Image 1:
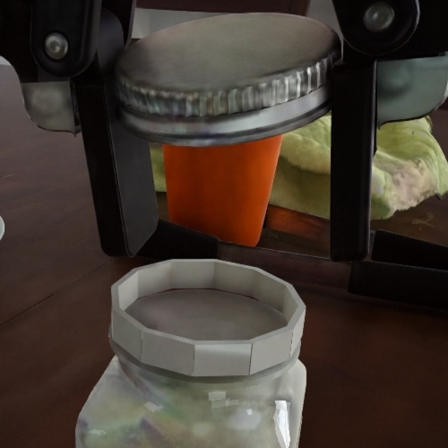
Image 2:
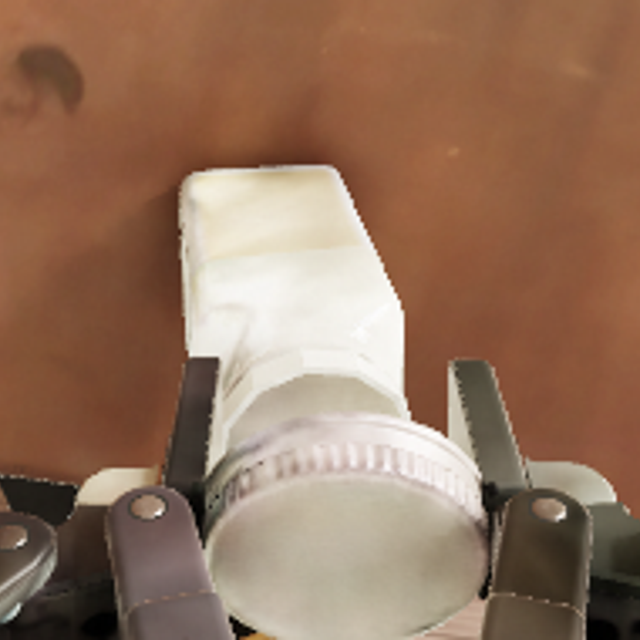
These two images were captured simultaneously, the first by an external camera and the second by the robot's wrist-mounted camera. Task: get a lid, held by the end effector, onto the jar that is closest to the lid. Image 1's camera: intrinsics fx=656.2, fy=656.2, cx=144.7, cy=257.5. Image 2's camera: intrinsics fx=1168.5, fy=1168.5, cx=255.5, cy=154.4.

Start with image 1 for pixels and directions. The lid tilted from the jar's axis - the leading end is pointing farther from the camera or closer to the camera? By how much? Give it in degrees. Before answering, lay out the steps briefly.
If it were straight, the lid would be seen about 81° from end-on
It's seen about 68° from end-on
Its back end leans 81 - 68 = 13° closer to the camera, so its leading end points farther from the camera
Answer: Farther, 13°
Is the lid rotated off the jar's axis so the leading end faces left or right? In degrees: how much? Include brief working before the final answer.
Leading end at (226, 96)
10 mm back along its center line: (222, 46)
If it were straight, that would be at (230, 43)
The difference has a component of 7.7 px left
At about 5.3 px/mm, that's 7.7 / 5.3 = 1.5 mm
Its back end leans asin(1.5 / 10) = 9° that way, so its leading end points right
Answer: Right, 9°
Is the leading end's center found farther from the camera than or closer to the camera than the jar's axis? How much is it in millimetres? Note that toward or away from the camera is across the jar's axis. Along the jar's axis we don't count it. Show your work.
Image 1: leading end at (226, 96), jar at (206, 295)
Image 2: leading end at (342, 510), jar at (317, 456)
Let g be the gap along the axis, d the offset away from image 1's camera, and s the offset to the right in image 1
s ≈ 1.4 mm
In image 1 it looks 39.4 mm out along the axis: 0.9 g + 0.44 d = 39.4
In image 2 it looks 8.7 mm out along the axis: 0.57 g - 0.82 d + 0.01 s = 8.7
Solving: g = 36.5 mm, d = 14.8 mm
Answer: Farther, 14.8 mm
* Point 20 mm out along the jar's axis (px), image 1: (212, 199)
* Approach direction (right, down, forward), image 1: [-0.02, 0.92, 0.39]
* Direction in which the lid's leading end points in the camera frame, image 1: [0.15, 0.80, 0.57]
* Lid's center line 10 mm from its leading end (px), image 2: (346, 566)
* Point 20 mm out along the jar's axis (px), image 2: (334, 523)
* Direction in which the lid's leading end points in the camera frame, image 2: [0.00, -0.57, 0.82]
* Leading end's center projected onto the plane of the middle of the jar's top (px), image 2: (309, 387)
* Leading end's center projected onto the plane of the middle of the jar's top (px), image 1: (215, 266)
